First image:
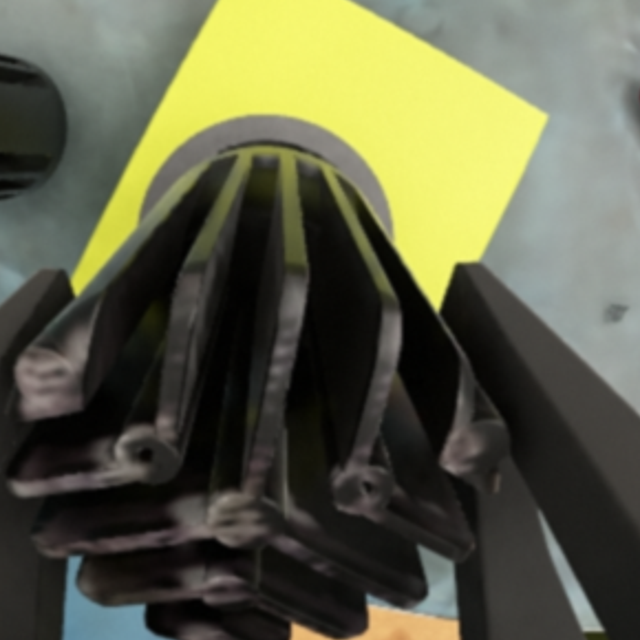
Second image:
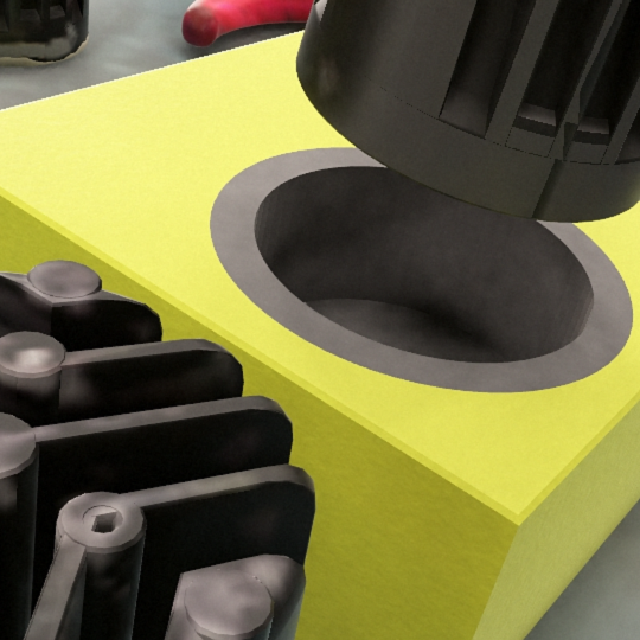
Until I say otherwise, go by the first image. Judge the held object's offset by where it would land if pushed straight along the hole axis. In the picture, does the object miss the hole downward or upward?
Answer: It misses downward in the picture.

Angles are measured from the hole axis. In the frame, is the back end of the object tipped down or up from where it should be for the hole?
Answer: down

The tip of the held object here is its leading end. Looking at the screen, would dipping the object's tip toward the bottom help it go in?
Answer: Yes

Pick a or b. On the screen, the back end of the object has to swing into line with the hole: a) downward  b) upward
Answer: b
